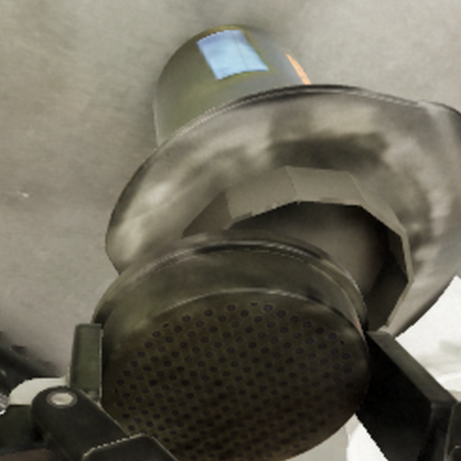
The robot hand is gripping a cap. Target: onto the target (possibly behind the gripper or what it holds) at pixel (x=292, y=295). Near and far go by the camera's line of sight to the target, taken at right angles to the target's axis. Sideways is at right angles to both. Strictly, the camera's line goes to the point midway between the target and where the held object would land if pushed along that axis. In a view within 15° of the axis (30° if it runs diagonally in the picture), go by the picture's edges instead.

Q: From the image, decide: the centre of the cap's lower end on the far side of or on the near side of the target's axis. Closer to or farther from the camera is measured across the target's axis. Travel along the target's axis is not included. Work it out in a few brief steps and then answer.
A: Leading end at (222, 343), target at (292, 295)
Gap along the axis ≈ 10.2 mm
Pushed straight on, it lands at (218, 319)
Its miss has a component of 4.5 px to the far side
Scale that way ≈ 2.64 px/mm
Offset = 4.5 / 2.64 = 1.7 mm
Answer: Far side
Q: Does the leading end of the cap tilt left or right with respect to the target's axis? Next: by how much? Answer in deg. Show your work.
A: Leading end at (222, 343)
10 mm back along its center line: (228, 370)
If it were straight, that would be at (228, 370)
The difference has a component of 0.0 px left
At about 3.89 px/mm, that's 0.0 / 3.89 = 0.0 mm
Its rear end leans asin(0.0 / 10) = 0° that way
Answer: 0°
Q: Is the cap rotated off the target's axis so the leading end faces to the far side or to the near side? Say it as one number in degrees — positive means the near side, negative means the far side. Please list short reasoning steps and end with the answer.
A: Leading end at (222, 343)
10 mm back along its center line: (228, 370)
If it were straight, that would be at (228, 370)
The difference has a component of 0.0 px to the near side
At about 2.62 px/mm, that's 0.0 / 2.62 = 0.0 mm
Its rear end leans asin(0.0 / 10) = 0° that way
Answer: 0
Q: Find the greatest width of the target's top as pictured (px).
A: 241
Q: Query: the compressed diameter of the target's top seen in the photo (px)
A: 169
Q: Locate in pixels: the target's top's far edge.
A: (308, 370)
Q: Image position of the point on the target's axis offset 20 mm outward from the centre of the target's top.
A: (310, 346)
